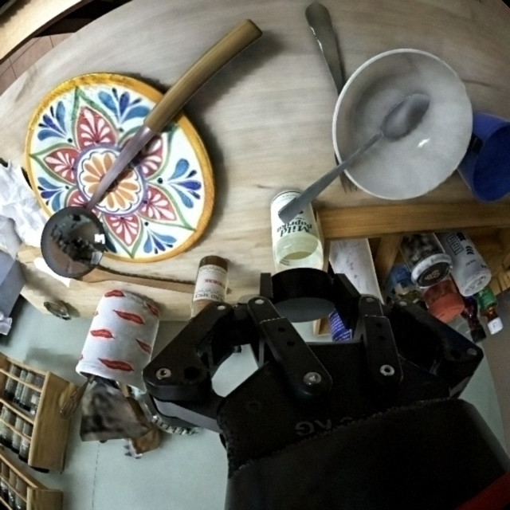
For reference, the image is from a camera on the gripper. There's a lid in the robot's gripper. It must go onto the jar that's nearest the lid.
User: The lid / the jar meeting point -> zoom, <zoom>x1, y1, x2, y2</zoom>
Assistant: <zoom>180, 150, 350, 320</zoom>
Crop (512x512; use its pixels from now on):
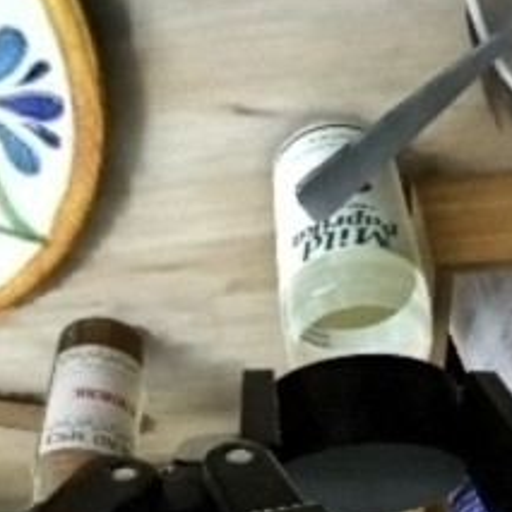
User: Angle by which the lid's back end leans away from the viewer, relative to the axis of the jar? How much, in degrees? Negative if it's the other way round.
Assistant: 7
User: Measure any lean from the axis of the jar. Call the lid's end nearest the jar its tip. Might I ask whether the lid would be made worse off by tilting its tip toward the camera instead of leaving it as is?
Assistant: Yes
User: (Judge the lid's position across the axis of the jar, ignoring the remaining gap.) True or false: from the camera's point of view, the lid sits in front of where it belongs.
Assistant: True
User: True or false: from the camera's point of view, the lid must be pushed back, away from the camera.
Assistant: True
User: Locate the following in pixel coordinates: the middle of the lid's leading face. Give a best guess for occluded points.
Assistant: [359, 405]
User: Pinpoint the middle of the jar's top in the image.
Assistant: [360, 351]
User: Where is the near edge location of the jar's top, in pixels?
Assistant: [354, 302]
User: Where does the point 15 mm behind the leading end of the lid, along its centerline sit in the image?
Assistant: [363, 462]
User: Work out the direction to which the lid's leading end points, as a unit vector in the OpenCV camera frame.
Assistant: [0.02, -0.82, 0.57]
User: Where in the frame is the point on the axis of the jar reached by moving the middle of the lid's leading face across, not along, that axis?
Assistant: [374, 456]
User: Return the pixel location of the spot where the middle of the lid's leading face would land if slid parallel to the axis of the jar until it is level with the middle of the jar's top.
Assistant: [345, 296]
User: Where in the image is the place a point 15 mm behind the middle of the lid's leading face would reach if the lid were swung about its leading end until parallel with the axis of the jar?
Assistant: [365, 458]
